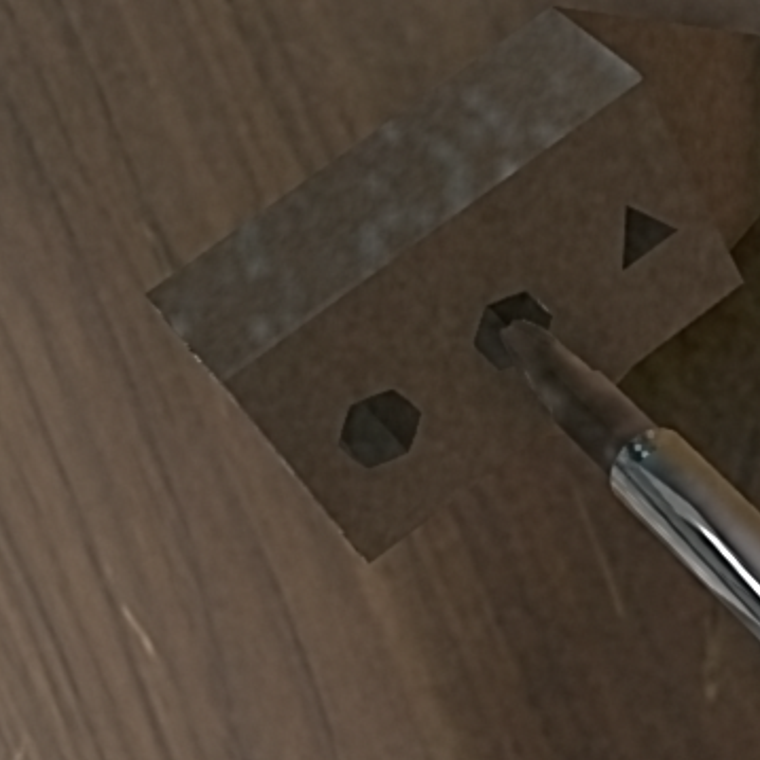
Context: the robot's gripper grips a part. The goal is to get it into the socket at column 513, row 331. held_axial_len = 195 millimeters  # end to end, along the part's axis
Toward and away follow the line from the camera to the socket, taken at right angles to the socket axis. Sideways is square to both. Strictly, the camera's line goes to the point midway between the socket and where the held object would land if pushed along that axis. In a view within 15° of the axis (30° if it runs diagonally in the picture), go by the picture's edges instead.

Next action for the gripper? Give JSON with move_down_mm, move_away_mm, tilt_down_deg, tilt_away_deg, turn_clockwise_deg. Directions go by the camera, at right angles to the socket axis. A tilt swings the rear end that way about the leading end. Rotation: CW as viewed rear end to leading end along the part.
{"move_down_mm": -0.2, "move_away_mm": 6.7, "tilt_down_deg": 0, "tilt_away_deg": -6, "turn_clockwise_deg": 0}
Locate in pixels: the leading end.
(510, 331)
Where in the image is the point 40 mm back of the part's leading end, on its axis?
(740, 556)
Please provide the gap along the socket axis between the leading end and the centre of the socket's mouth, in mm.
8.1 mm
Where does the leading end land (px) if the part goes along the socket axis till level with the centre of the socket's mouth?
(473, 295)
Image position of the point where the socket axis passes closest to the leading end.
(550, 366)
